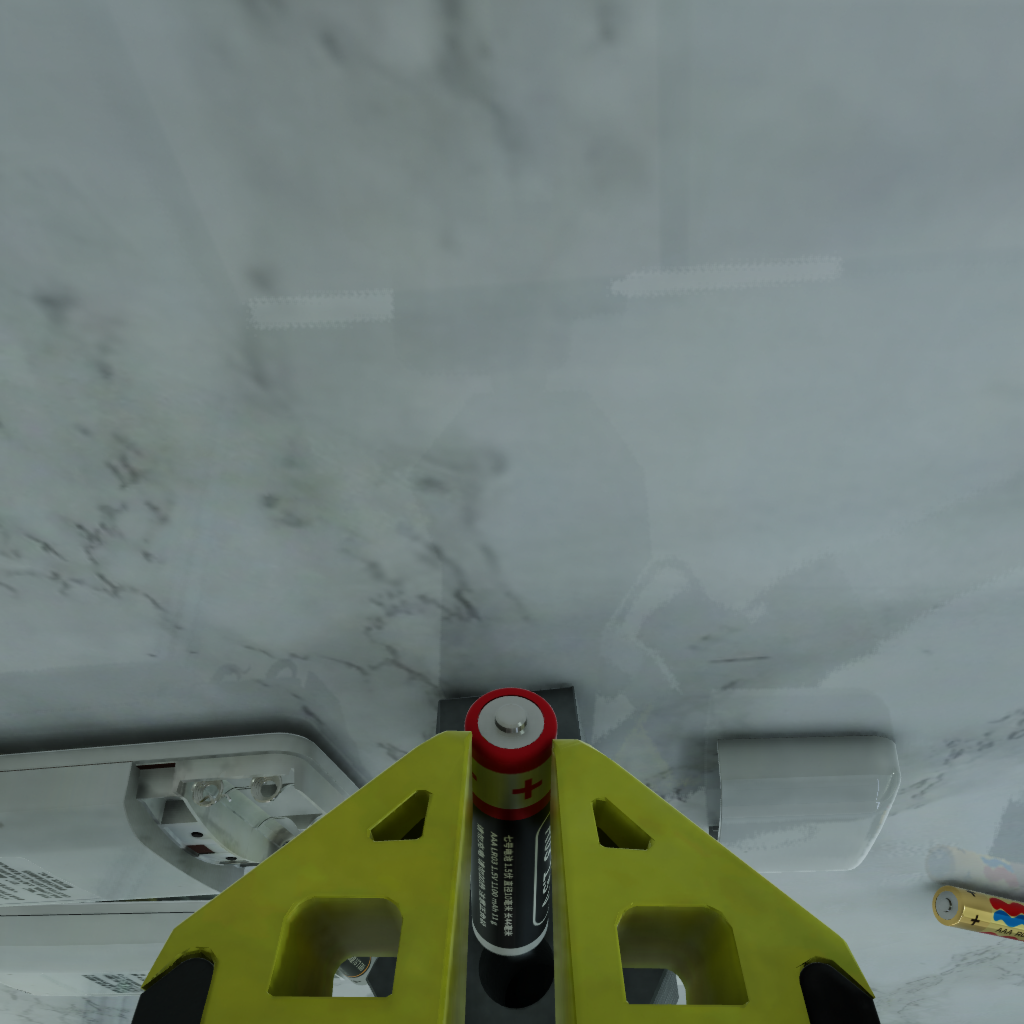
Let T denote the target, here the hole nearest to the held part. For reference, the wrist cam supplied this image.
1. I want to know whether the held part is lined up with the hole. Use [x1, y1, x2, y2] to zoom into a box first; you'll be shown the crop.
[420, 674, 770, 1024]
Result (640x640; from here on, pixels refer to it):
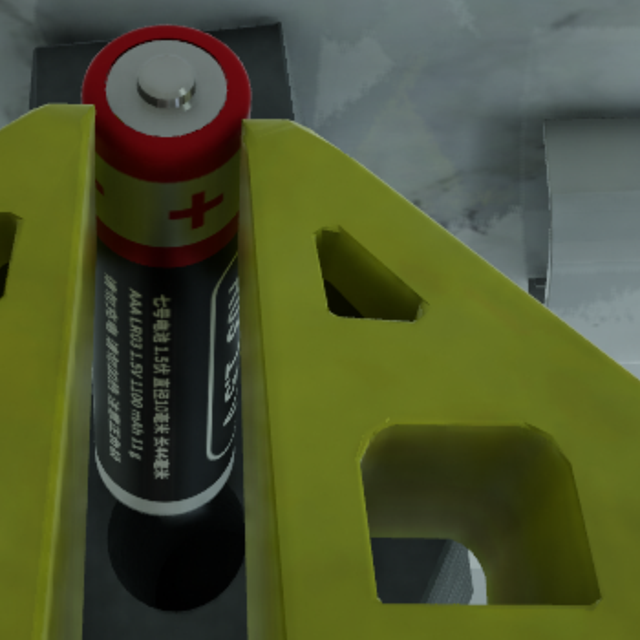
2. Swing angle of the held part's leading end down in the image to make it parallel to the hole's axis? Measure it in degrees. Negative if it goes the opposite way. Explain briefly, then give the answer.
Leading end at (164, 455)
30 mm back along its center line: (165, 218)
If it were straight, that would be at (92, 335)
The difference has a component of 120.6 px up in the image
At about 15.66 px/mm, that's 120.6 / 15.66 = 7.7 mm
Its rear end leans asin(7.7 / 30) = 15° that way, so its leading end points down in the image
So: -15
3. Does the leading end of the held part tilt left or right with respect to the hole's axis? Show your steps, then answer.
Leading end at (164, 455)
30 mm back along its center line: (165, 218)
If it were straight, that would be at (92, 335)
The difference has a component of 68.5 px right
At about 15.7 px/mm, that's 68.5 / 15.7 = 4.4 mm
Its rear end leans asin(4.4 / 30) = 8° that way, so its leading end points left
So: left
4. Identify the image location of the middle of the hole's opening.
(176, 535)
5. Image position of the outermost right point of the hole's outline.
(247, 533)
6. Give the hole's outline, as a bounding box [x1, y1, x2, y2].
[107, 462, 247, 611]
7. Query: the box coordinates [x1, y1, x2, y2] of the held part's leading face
[95, 392, 234, 522]
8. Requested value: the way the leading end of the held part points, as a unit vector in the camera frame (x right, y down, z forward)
[0.00, 0.75, 0.66]
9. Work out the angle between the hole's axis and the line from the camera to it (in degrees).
14 degrees
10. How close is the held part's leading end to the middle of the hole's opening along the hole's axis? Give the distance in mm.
Unclear from nearly end-on: about 15 to 35 mm. A side view would settle it.
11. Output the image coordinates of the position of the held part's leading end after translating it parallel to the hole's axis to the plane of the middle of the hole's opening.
(213, 537)
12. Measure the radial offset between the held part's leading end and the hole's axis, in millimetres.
3.2 mm
